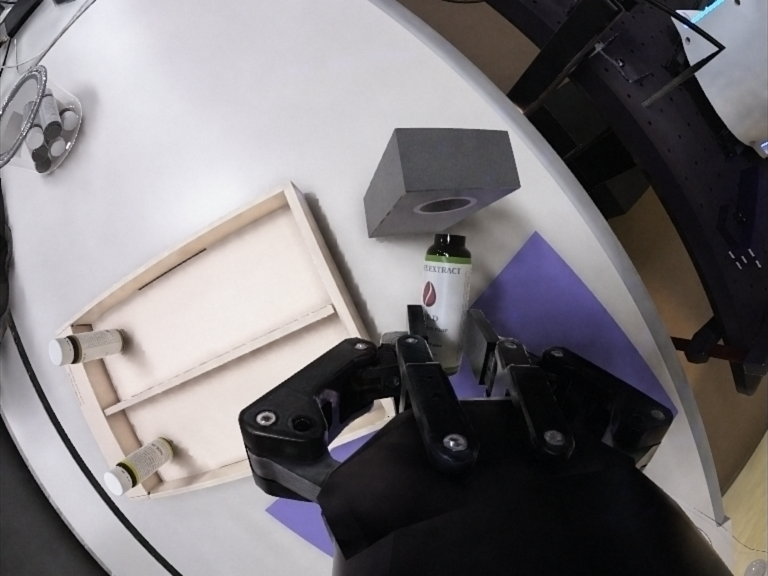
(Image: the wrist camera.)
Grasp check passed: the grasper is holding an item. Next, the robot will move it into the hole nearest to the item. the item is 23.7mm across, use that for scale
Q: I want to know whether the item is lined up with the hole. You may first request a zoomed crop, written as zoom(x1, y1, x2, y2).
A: zoom(340, 170, 570, 400)
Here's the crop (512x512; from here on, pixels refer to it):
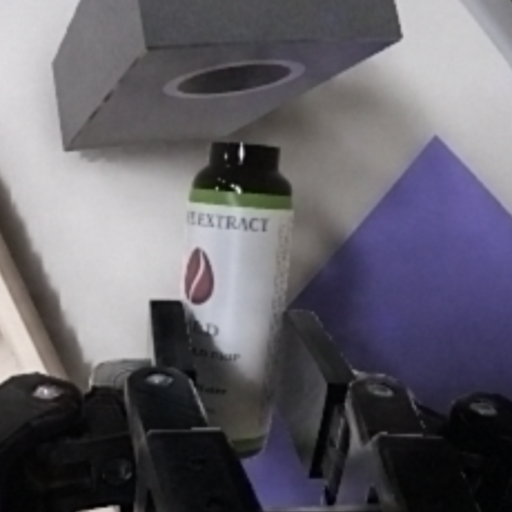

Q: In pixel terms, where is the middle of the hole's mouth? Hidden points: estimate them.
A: (234, 80)

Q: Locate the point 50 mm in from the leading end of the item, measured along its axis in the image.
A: (226, 365)

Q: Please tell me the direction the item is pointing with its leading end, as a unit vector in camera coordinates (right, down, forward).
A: [0.07, -0.99, -0.12]

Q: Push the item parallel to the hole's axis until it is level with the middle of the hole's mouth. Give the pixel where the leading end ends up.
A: (234, 80)

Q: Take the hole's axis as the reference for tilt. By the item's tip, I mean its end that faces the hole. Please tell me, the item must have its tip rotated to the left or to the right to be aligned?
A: To the left.

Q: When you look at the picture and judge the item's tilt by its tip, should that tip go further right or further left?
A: The tip should go further left.

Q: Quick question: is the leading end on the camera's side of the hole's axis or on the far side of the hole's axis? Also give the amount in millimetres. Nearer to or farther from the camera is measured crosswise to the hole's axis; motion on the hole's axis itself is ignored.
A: Can't tell exactly from this view: probably between 1.0 mm to the camera's side and 9.0 mm to the far side. A closer look or another angle would help.

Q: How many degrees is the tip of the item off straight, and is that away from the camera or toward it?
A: 5°, toward the camera

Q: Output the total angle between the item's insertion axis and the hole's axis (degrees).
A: 14 deg
